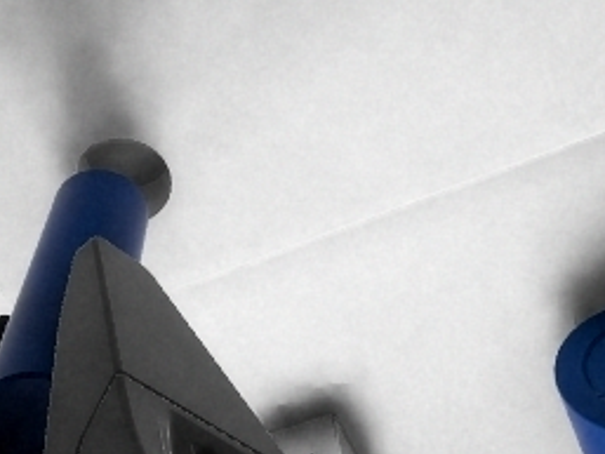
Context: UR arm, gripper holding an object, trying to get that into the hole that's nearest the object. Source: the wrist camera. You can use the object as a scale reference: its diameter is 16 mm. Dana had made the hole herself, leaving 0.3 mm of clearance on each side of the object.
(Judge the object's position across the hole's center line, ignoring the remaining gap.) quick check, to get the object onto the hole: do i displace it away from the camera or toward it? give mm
toward the camera, 2.4 mm
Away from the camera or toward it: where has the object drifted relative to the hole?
Away from it
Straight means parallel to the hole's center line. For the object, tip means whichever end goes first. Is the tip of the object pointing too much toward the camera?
Yes
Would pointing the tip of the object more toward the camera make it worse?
Yes
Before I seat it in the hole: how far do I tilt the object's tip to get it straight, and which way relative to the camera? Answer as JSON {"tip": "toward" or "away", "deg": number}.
{"tip": "away", "deg": 2}
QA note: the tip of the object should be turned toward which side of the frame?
Left
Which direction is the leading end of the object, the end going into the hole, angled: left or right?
right
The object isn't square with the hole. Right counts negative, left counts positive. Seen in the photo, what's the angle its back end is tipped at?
2°
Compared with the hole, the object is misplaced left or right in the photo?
Left
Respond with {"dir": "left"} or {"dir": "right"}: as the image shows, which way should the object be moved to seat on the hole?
{"dir": "right"}
